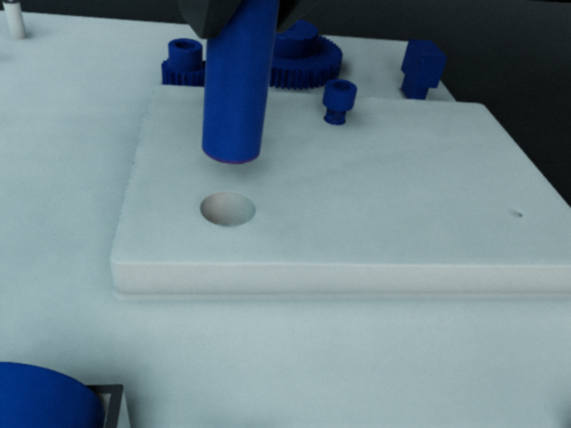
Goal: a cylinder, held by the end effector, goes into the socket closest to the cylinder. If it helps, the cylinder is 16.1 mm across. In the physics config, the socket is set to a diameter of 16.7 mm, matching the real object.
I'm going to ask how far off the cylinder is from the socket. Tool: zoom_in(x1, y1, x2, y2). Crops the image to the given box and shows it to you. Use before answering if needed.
zoom_in(0, 0, 350, 350)
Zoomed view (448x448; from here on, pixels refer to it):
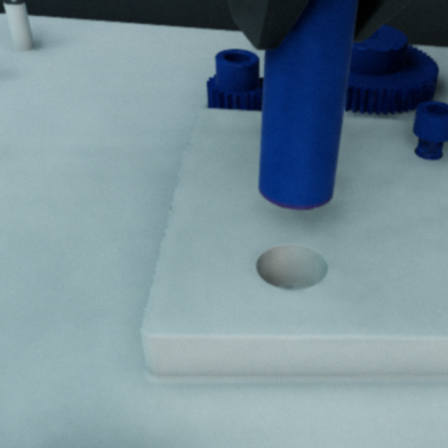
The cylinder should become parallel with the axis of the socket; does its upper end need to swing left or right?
left
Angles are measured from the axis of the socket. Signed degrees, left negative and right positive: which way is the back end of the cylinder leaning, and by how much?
+2°
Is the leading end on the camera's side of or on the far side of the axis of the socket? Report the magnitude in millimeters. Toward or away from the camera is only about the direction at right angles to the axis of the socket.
camera's side, 0.4 mm
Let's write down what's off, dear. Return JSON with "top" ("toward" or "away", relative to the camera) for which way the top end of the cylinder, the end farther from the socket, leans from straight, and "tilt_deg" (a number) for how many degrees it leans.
{"top": "away", "tilt_deg": 3}
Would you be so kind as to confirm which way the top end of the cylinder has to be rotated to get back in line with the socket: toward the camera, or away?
Toward
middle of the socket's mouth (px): [292, 265]
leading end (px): [296, 191]
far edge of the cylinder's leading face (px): [296, 173]
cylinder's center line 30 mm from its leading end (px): [308, 53]
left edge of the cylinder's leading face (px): [258, 187]
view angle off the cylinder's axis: 60°
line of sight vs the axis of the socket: 51°
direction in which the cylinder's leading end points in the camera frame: [-0.14, 0.79, 0.60]
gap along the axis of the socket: 21.2 mm
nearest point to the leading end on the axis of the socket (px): [295, 190]
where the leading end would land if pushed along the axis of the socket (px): [292, 266]
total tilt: 3°
